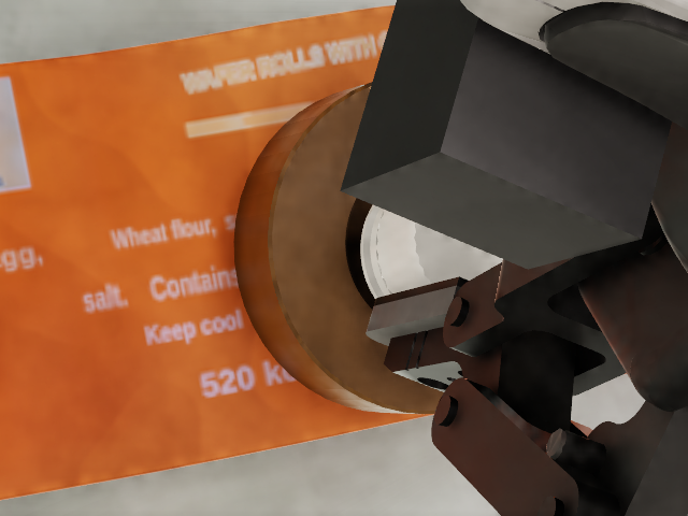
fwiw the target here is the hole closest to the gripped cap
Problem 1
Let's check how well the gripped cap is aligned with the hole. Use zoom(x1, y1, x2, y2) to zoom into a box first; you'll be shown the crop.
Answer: zoom(240, 0, 630, 390)
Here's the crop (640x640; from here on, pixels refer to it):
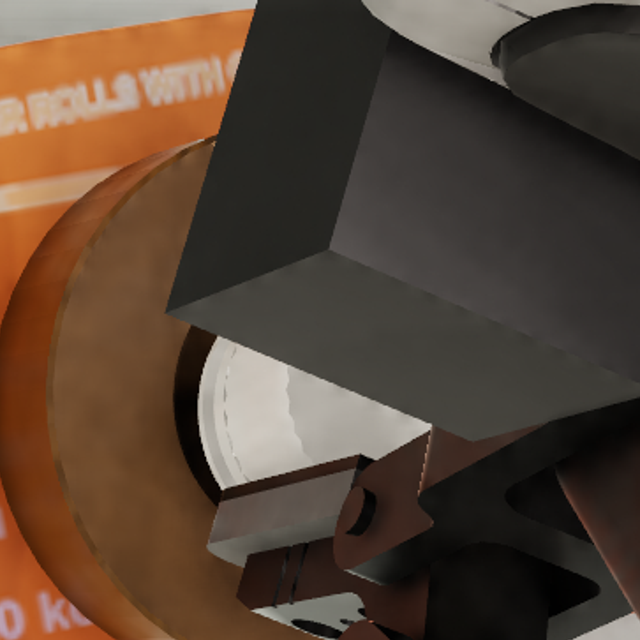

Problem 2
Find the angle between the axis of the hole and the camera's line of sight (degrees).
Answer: 24

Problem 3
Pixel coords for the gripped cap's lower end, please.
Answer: (323, 414)

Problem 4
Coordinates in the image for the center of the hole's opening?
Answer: (310, 398)

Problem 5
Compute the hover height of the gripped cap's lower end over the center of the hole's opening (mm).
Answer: 2.2

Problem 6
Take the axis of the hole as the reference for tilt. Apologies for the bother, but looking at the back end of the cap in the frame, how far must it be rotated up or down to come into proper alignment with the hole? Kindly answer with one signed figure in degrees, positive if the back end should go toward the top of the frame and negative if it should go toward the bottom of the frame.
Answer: -5°

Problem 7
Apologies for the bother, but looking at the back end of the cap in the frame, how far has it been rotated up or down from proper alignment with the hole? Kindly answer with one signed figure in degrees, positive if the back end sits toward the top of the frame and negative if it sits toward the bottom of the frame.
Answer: +5°

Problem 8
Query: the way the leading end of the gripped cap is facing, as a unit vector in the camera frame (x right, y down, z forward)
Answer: [-0.40, 0.14, 0.91]

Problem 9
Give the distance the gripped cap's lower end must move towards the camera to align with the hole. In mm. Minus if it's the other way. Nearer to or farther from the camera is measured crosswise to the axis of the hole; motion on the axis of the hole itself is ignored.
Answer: 0.3

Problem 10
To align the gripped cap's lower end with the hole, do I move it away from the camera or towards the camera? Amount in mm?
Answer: 0.3 mm towards

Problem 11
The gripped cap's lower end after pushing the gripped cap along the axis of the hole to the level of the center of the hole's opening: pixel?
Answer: (315, 415)

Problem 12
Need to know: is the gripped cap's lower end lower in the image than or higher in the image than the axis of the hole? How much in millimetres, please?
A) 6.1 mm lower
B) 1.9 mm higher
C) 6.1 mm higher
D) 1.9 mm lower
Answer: D

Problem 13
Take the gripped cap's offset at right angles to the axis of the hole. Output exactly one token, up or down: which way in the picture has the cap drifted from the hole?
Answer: down

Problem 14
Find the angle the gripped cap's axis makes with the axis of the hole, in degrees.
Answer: 5
